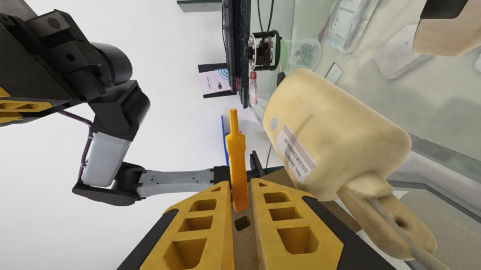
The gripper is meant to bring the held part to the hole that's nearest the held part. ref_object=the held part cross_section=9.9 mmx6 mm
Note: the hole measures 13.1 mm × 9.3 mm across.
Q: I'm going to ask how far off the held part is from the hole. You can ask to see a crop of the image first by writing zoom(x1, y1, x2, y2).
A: zoom(200, 150, 310, 260)
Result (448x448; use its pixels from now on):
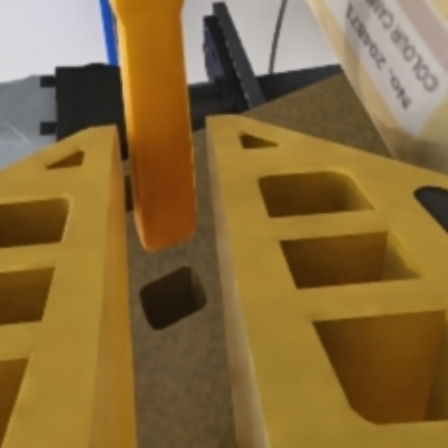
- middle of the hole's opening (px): (173, 297)
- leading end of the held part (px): (167, 232)
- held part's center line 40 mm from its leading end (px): (150, 45)
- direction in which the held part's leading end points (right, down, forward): [0.06, 0.86, 0.50]
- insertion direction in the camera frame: [0.05, 0.84, 0.55]
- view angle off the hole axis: 26 degrees
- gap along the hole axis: 34 mm
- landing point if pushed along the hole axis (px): (176, 330)
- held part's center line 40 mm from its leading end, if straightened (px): (152, 56)
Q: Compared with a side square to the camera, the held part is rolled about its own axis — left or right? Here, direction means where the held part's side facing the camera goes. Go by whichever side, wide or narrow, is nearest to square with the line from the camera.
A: right
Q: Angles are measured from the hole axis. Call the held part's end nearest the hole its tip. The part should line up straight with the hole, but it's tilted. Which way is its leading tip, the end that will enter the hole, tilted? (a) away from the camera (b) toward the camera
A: b
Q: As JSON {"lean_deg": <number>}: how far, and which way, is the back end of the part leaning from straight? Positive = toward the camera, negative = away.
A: {"lean_deg": -3}
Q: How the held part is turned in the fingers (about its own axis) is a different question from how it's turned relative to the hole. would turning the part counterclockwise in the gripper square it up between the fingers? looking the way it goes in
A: no
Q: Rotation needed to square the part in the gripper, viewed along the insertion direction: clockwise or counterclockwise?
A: Clockwise
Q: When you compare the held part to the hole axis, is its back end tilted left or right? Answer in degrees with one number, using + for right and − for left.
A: 0
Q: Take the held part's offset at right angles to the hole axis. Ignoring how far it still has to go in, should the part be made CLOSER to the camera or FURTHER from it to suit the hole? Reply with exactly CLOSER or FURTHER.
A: FURTHER
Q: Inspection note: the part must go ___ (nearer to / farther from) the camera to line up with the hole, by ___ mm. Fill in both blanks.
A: Farther from, 6 mm
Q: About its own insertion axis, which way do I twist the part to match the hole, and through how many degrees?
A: Counterclockwise, through 7 degrees.
